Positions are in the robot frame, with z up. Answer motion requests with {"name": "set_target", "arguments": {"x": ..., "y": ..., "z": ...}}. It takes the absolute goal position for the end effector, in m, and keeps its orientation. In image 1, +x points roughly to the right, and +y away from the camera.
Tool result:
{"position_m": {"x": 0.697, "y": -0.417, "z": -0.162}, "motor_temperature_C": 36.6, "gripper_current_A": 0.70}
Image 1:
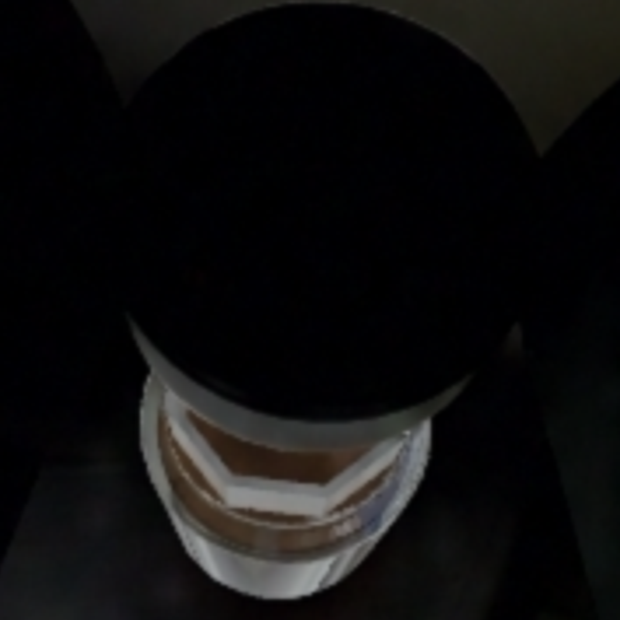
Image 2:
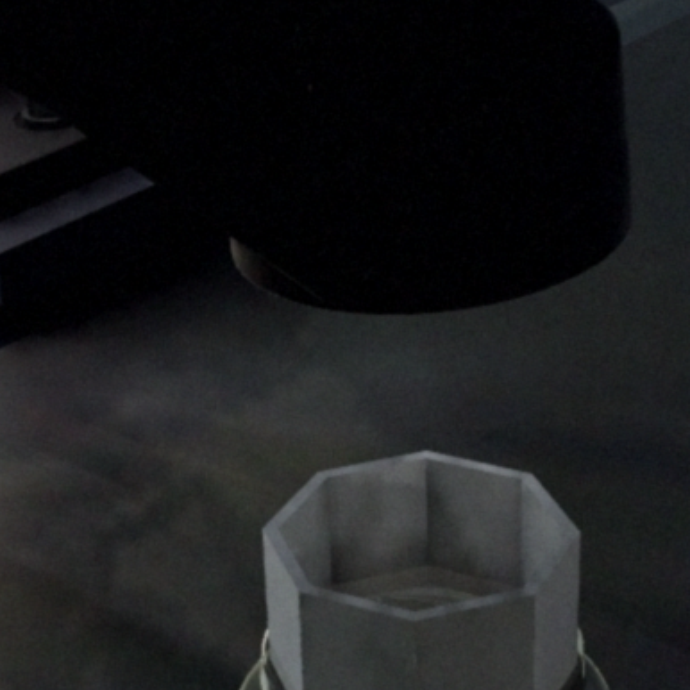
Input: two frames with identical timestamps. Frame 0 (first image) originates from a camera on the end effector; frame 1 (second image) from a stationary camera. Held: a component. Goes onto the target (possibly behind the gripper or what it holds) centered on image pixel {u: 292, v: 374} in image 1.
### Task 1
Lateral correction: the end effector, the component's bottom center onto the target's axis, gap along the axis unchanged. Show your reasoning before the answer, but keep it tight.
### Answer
Now at {"x": 0.697, "y": -0.417, "z": -0.162}
Move by {"x": -0.001, "y": -0.002, "z": 0.000}
x: 0.697 - 0.001 = 0.696
y: -0.417 - 0.002 = -0.419
z: -0.162 + 0.000 = -0.162
So: {"name": "set_target", "arguments": {"x": 0.696, "y": -0.419, "z": -0.162}}
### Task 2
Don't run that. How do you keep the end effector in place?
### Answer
{"name": "set_target", "arguments": {"x": 0.697, "y": -0.417, "z": -0.162}}
